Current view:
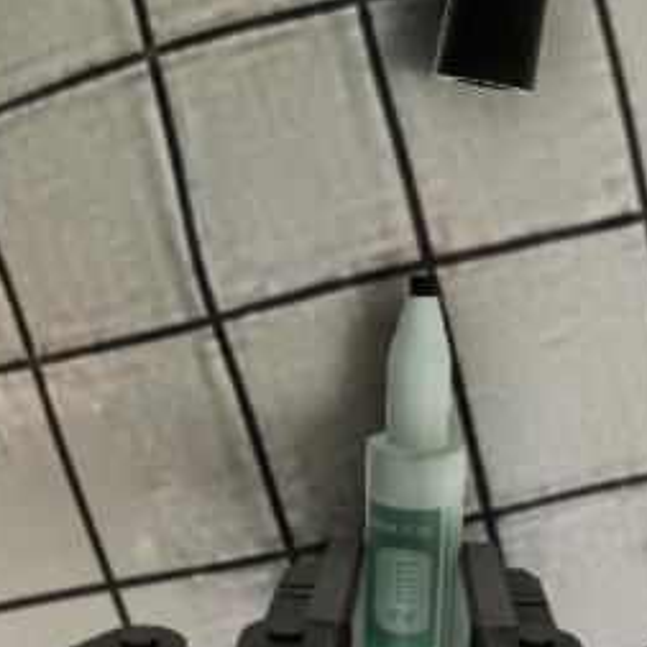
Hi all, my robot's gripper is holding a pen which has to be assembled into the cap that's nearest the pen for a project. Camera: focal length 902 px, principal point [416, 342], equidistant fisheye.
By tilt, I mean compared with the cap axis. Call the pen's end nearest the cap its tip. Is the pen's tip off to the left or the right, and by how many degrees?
The left, 8°
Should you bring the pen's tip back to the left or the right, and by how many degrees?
The right, 8°
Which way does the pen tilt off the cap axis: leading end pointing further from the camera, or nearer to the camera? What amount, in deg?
Further, 4°
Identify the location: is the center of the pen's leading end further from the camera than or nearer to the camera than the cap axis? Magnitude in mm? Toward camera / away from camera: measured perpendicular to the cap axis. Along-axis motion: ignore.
Can't tell exactly from this view: probably between 15.0 mm nearer and 11.0 mm further. I'd look again from closer, or from another side.
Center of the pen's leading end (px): [423, 275]
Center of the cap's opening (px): [484, 85]
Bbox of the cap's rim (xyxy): [451, 78, 517, 91]
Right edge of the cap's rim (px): [517, 91]
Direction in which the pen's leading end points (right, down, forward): [0.04, -0.99, -0.16]
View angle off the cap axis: 86°
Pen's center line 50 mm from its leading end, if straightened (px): [373, 557]
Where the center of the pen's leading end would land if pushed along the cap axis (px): [457, 81]
